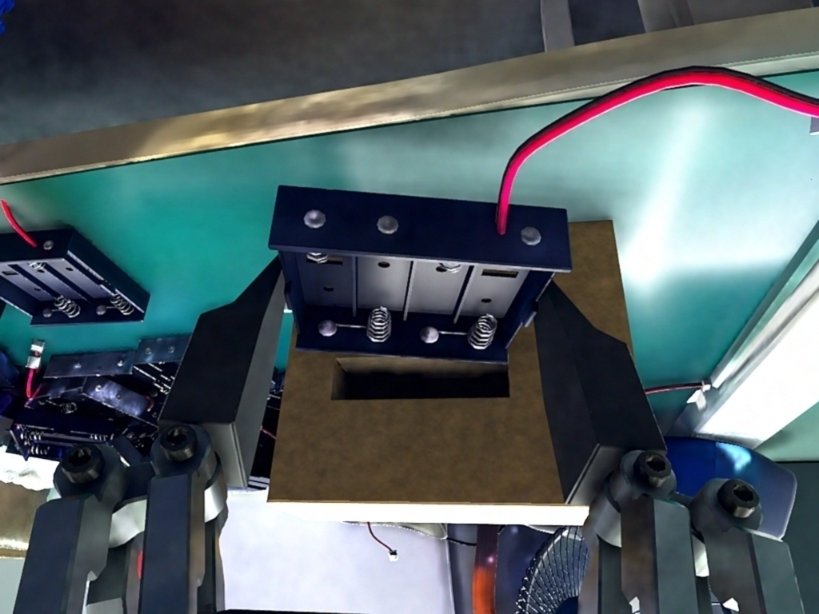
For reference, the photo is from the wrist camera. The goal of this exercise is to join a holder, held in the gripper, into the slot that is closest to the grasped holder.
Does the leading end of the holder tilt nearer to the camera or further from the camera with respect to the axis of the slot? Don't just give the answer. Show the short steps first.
Leading end at [403, 334]
50 mm back along its center line: [419, 247]
If it were straight, that would be at [366, 240]
The difference has a component of 21.8 px nearer to the camera
At about 3.64 px/mm, that's 21.8 / 3.64 = 6.0 mm
Its tail end leans asin(6.0 / 50) = 7° that way, so its leading end points further from the camera
Answer: further
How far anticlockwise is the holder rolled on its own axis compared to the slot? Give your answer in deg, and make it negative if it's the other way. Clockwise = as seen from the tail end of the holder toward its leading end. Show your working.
Across its leading end, its midline runs from [299, 327] to [505, 341]
Matched to the slot, that would run from [299, 327] to [505, 341]
So it's rolled about 0°
Answer: 0
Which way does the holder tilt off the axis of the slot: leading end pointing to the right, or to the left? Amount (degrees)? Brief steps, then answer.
Leading end at [403, 334]
50 mm back along its center line: [419, 247]
If it were straight, that would be at [366, 240]
The difference has a component of 46.5 px to the right
At about 4.46 px/mm, that's 46.5 / 4.46 = 10.4 mm
Its tail end leans asin(10.4 / 50) = 12° that way, so its leading end points to the left
Answer: 12° left
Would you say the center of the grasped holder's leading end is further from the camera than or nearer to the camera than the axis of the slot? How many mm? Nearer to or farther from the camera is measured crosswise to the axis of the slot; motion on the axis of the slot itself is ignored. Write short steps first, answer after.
Leading end at [403, 334], slot at [418, 376]
Gap along the axis ≈ 34.7 mm
Pushed straight in, it lands at [419, 375]
Its miss has a component of 0.9 px further from the camera
Scale that way ≈ 2.62 px/mm
Offset = 0.9 / 2.62 = 0.3 mm
Answer: 0.3 mm further
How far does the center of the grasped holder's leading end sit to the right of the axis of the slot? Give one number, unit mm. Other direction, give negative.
0.4
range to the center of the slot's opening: 20.3 cm
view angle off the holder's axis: 23°
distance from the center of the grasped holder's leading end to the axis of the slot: 0.6 mm
